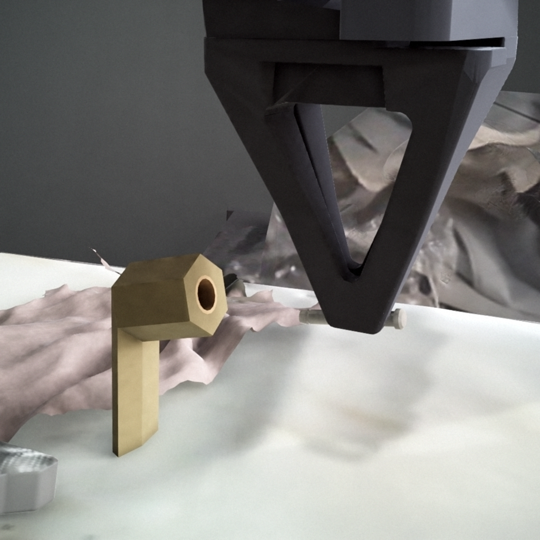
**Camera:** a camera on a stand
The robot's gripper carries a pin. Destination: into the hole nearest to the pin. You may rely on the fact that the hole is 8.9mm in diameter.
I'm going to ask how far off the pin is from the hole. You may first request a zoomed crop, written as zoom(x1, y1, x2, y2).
zoom(140, 210, 340, 410)
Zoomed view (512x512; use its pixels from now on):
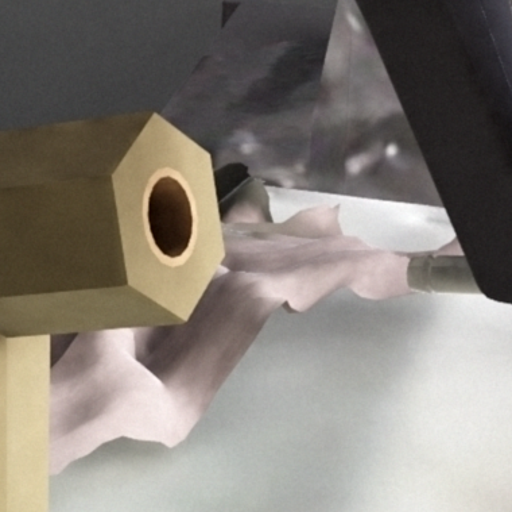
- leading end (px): [413, 273]
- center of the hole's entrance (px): [170, 217]
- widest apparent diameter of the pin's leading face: 37 px
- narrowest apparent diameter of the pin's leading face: 16 px
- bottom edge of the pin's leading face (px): [413, 292]
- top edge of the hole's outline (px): [166, 175]
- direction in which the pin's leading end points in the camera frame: [-0.88, 0.01, 0.47]
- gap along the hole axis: 24.3 mm
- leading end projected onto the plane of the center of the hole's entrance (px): [221, 291]
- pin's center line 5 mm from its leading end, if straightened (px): [455, 270]
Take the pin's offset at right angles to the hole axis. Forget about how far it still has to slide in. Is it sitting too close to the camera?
No
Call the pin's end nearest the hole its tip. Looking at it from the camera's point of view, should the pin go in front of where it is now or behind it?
front
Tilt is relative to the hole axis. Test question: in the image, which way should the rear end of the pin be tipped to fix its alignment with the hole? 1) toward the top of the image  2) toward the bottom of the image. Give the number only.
1
